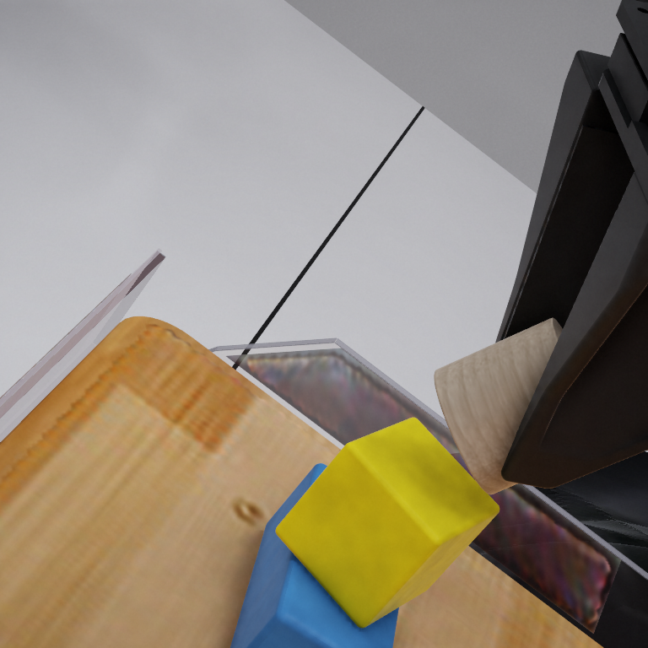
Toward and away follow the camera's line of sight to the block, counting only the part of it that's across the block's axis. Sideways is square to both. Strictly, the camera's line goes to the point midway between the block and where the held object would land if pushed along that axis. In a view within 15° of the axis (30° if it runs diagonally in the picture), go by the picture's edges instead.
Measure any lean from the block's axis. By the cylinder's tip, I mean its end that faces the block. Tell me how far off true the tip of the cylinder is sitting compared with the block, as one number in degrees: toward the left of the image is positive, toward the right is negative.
25°
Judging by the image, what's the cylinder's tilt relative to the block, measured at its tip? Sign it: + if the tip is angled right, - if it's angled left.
-25°
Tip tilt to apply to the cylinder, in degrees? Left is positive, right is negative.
-25°
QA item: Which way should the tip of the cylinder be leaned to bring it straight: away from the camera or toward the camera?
The tip should be leaned 16° away from the camera.
